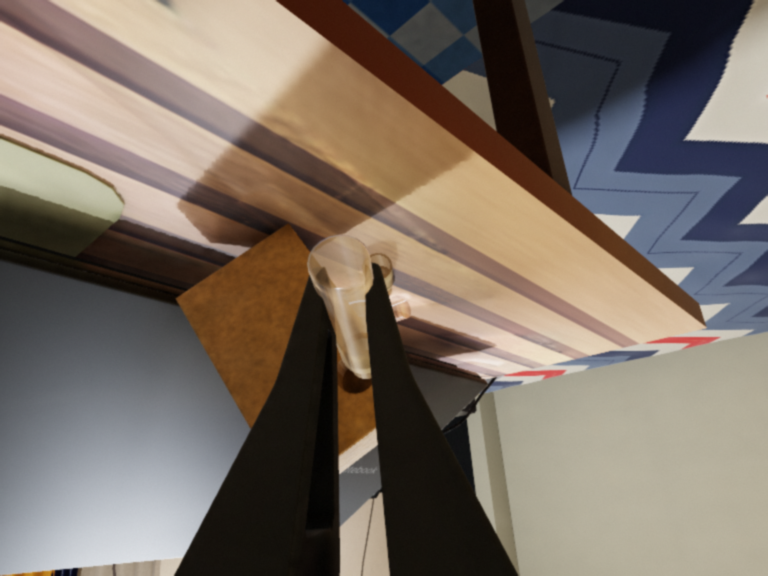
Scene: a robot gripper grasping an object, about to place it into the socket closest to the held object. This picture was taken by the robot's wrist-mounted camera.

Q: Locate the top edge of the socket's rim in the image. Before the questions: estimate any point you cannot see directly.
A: (355, 352)

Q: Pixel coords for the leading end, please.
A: (366, 364)

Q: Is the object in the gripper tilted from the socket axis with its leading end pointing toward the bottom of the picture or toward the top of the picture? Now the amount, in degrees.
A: Down, 5°

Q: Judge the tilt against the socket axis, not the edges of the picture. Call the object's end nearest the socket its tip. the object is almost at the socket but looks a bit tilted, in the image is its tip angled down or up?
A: its tip is angled down.

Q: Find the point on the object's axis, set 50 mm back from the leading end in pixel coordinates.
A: (350, 297)

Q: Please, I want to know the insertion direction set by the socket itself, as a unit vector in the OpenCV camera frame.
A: [0.12, 0.39, 0.91]

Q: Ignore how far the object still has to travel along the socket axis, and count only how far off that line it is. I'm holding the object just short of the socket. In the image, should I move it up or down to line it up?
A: down

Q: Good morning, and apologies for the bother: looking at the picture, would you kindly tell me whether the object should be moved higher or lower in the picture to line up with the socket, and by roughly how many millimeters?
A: Lower, by 0.6 mm

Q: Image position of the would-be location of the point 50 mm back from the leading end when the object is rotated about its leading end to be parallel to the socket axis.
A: (335, 313)

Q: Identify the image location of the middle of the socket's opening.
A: (355, 372)

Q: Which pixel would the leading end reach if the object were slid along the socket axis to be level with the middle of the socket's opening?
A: (370, 370)

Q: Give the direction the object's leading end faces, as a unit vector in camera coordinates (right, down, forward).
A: [0.05, 0.47, 0.88]

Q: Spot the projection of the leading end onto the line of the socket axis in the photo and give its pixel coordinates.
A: (350, 366)

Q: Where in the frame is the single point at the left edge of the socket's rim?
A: (334, 373)

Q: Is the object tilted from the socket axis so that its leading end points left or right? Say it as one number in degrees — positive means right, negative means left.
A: -4

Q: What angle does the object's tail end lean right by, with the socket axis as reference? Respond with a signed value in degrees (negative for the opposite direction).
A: 4

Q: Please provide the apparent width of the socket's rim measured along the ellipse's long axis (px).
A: 42 px

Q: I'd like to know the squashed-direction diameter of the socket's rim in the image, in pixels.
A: 40 px

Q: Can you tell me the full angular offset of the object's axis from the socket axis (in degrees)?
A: 6°
